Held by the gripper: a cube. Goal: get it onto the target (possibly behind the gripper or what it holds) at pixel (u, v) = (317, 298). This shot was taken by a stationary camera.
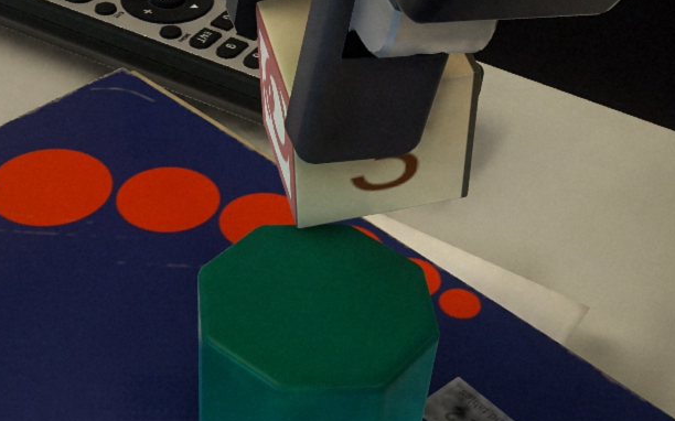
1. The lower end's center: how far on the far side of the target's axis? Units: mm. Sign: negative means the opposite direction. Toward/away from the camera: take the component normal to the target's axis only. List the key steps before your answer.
Lower end at [362, 158], target at [317, 298]
Gap along the axis ≈ 3.0 mm
Pushed straight on, it lands at [360, 172]
Its miss has a component of 130.0 px to the far side
Scale that way ≈ 3.75 px/mm
Offset = 130.0 / 3.75 = 34.7 mm
=> 34.7
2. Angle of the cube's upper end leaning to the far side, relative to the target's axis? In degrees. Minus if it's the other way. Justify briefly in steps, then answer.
If it were straight, the cube would be seen about 53° from end-on
It's seen about 47° from end-on
Its upper end leans 53 - 47 = 6° to the near side, so its lower end points to the far side
=> -6
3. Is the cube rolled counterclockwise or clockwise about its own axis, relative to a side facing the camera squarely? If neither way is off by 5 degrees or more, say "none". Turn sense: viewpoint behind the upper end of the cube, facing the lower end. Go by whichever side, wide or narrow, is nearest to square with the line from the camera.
counterclockwise
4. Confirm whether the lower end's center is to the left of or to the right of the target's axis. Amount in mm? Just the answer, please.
right, 5.3 mm
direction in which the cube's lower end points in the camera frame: [0.03, 0.65, 0.76]
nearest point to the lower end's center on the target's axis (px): [318, 285]
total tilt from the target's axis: 8 degrees
